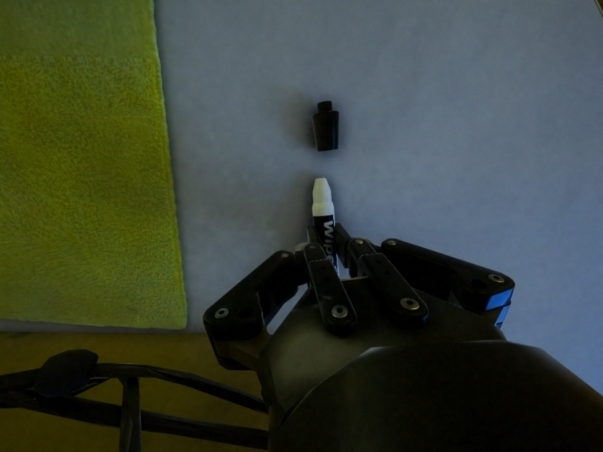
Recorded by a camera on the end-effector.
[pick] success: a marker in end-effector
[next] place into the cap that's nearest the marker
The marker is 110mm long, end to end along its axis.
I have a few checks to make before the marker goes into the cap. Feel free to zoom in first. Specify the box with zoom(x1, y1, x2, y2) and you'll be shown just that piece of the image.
zoom(270, 140, 380, 250)
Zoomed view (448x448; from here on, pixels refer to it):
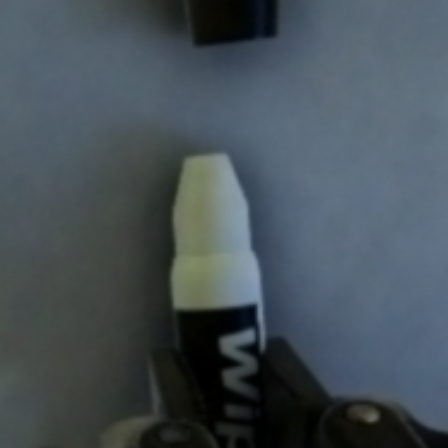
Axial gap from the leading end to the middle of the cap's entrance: 20.3 mm
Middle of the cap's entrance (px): (235, 40)
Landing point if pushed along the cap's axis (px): (196, 45)
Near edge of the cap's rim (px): (235, 40)
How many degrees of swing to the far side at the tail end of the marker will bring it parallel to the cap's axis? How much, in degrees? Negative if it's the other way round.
12
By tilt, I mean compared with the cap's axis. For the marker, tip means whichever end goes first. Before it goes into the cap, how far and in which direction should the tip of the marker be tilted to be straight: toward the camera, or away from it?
12° toward the camera
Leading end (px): (206, 156)
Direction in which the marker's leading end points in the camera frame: [-0.09, -0.99, -0.14]
